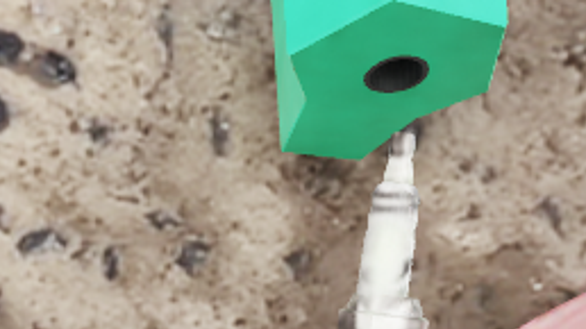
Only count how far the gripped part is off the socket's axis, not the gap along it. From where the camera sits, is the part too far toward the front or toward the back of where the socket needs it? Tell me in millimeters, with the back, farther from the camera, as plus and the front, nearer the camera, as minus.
-9.2 mm
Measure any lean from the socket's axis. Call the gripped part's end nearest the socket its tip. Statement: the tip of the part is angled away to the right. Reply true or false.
true
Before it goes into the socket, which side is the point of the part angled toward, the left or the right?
It's angled toward the right.
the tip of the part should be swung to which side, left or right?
left
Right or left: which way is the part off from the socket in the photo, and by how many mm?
Right, 0.8 mm
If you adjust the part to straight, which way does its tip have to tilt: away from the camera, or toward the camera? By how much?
Away from the camera, 6 degrees
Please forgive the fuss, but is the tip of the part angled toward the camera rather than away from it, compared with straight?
Yes
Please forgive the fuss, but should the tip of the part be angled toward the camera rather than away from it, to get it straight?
No
